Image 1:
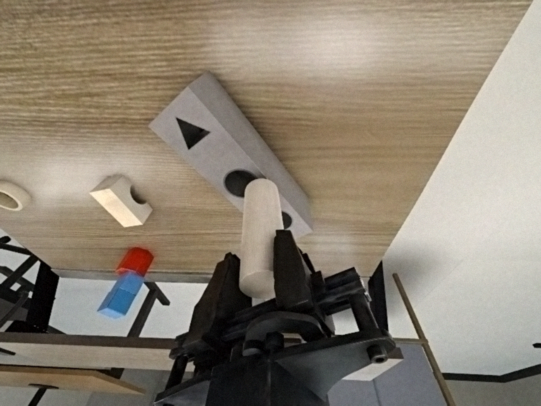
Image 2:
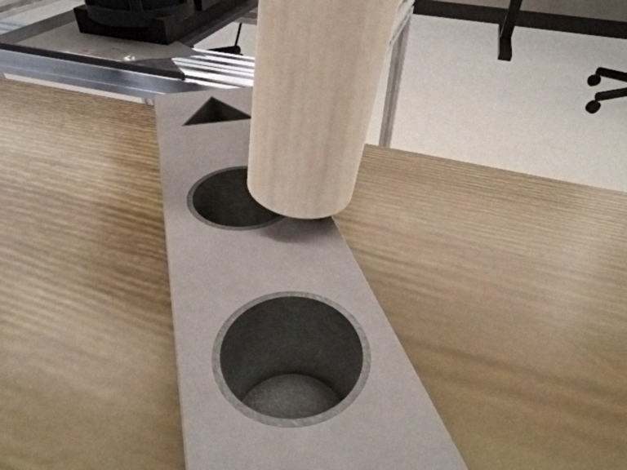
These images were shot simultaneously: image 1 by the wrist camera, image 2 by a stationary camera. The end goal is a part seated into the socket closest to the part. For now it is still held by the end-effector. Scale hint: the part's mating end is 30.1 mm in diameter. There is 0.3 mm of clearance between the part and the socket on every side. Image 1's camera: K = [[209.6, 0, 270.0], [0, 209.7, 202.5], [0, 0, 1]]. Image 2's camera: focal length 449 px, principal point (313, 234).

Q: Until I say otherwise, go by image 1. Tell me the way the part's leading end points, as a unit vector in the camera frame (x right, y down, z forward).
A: [-0.05, -0.62, 0.78]
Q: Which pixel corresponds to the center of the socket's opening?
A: (241, 184)
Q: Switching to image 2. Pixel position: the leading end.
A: (299, 188)
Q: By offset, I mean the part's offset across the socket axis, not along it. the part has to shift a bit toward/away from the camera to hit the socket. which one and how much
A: away, 9.5 mm
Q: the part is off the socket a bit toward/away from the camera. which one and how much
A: toward, 9.5 mm
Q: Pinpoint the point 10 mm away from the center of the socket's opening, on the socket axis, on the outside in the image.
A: (240, 167)
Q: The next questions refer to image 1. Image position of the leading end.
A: (261, 192)
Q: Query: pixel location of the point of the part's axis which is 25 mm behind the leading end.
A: (262, 210)
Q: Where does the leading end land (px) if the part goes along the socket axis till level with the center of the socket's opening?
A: (262, 186)
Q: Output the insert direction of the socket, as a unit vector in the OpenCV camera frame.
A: [0.04, -0.66, 0.75]
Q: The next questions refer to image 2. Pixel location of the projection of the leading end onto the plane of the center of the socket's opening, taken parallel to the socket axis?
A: (299, 212)
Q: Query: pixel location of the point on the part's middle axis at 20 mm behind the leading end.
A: (309, 123)
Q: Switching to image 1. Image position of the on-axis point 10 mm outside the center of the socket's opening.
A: (239, 191)
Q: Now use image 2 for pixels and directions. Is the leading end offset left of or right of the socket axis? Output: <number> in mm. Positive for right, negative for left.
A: 16.8
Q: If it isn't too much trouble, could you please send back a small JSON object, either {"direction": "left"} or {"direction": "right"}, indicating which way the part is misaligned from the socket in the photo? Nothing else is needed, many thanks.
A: {"direction": "right"}
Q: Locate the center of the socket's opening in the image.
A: (242, 195)
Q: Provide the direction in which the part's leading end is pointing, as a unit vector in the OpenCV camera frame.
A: [-0.14, 0.77, 0.63]
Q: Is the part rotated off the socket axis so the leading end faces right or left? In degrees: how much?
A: 6° left
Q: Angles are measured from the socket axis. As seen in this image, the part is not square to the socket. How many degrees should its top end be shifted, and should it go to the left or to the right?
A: 6 degrees, to the left
